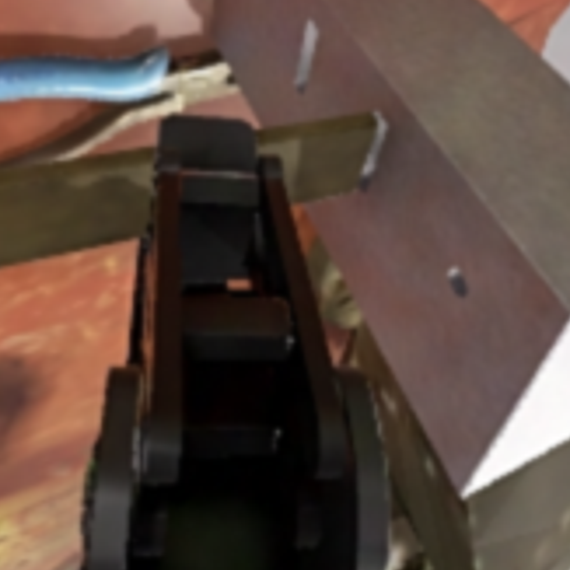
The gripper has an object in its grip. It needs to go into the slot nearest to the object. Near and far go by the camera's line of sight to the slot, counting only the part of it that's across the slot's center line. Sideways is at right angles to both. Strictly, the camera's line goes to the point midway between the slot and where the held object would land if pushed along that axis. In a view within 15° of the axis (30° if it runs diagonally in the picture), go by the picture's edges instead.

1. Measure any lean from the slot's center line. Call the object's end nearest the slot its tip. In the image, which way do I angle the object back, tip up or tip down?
Tip up
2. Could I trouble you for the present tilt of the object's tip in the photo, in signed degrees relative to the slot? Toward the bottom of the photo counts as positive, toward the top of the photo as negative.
+4°
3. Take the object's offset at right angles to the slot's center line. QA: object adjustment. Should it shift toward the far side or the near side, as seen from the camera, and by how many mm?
Far side, 3.5 mm
